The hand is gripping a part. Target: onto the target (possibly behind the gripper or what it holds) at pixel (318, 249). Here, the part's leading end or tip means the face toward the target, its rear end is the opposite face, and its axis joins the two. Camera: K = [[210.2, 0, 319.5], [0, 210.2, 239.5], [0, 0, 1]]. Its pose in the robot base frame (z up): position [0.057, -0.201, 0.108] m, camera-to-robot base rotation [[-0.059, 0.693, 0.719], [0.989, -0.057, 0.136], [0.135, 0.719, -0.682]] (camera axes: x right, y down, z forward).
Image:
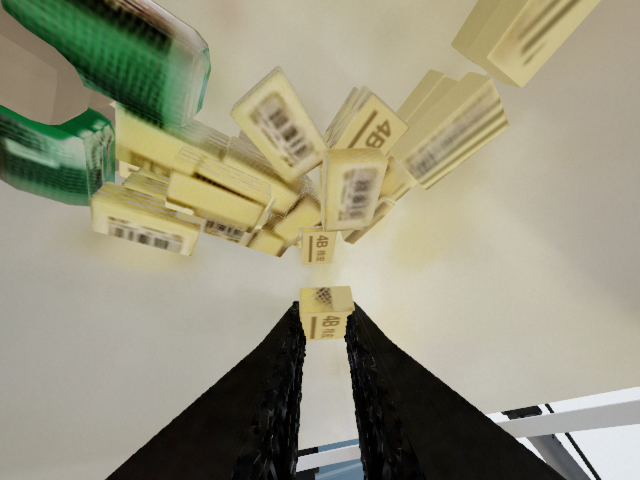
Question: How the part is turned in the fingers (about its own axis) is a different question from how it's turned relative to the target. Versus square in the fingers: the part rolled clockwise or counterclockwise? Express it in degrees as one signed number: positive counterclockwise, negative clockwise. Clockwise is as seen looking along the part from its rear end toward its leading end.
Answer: -5

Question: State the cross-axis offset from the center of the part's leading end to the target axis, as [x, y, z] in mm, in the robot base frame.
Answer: [-4.3, 1.7, 0.0]

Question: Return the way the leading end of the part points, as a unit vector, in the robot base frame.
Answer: [-0.02, 0.05, -1.00]

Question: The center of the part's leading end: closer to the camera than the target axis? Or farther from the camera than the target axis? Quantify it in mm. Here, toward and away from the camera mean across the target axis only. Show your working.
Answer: Leading end at [322, 303], target at [318, 249]
Gap along the axis ≈ 29.6 mm
Pushed straight on, it lands at [314, 254]
Its miss has a component of 4.6 px farther from the camera
Scale that way ≈ 1.16 px/mm
Offset = 4.6 / 1.16 = 4.0 mm
So: Farther, 4.0 mm

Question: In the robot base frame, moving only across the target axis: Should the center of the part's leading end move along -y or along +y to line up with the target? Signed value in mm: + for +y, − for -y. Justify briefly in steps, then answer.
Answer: Move right ≈ 2.4 mm, along [-0.15, 0.99, 0.00]
Move farther from the camera ≈ -4.0 mm, along [0.99, 0.15, 0.00]
y: 2.4 × 0.99 + -4.0 × 0.15 = 1.8 mm
So: 1.8

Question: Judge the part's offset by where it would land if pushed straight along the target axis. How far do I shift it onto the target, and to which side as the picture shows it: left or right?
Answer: 2.4 mm to the right

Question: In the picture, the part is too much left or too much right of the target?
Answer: Too much left

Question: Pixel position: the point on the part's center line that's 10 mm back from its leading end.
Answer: [324, 325]

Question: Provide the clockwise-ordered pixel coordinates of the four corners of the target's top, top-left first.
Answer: [301, 231], [338, 229], [332, 263], [301, 266]

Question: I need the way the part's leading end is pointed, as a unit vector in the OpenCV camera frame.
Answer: [-0.08, -0.73, 0.68]
